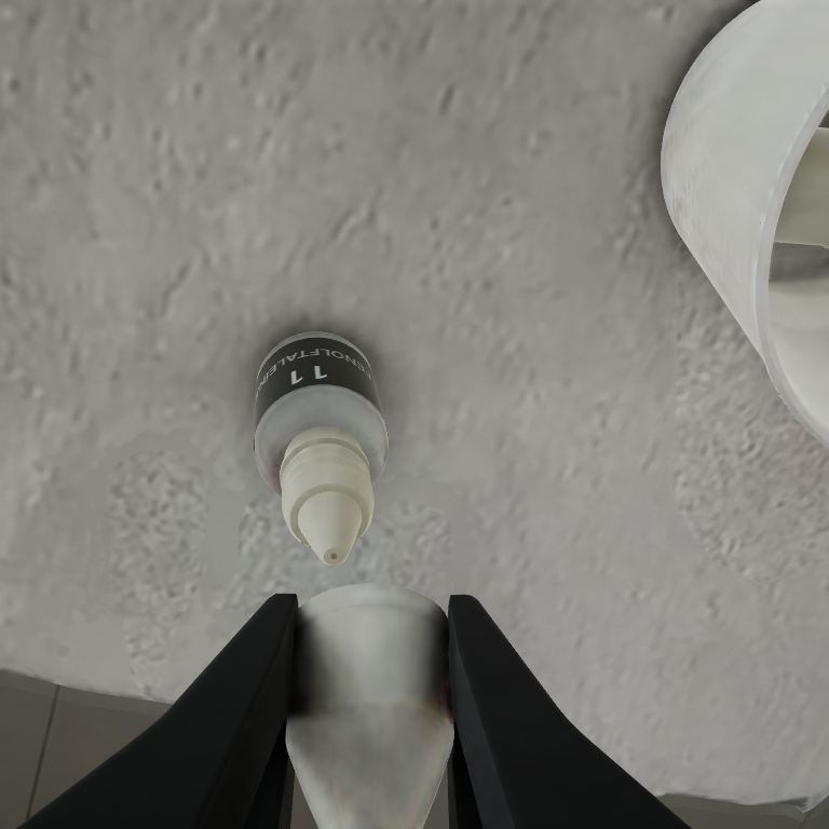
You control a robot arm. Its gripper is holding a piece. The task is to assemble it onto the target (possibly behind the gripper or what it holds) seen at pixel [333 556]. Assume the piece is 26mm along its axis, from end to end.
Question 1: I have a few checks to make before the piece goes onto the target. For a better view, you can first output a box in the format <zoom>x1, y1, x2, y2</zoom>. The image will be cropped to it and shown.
<zoom>110, 329, 610, 829</zoom>
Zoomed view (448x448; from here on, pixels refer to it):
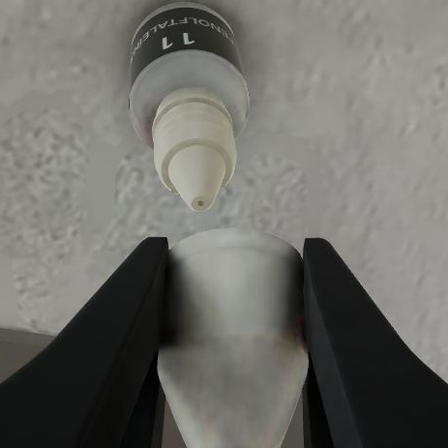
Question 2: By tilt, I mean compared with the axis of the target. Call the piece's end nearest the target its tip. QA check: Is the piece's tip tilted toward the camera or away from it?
The tip is tilted 18° toward the camera.
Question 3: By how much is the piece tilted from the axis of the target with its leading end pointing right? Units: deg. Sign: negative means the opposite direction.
4
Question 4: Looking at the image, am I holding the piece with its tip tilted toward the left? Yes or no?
No
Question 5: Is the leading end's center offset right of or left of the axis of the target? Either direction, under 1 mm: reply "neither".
Right
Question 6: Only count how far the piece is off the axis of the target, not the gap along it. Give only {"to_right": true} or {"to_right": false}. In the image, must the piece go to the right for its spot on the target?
{"to_right": false}
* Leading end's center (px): (232, 268)
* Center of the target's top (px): (200, 203)
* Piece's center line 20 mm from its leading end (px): (233, 415)
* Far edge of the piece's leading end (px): (235, 305)
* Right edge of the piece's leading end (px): (303, 265)
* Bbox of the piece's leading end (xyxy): [159, 226, 303, 305]
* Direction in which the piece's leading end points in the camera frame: [-0.05, -0.71, 0.71]
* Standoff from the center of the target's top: 15.3 mm
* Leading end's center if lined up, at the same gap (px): (204, 270)
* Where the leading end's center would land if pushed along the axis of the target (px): (225, 201)
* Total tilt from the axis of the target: 18°
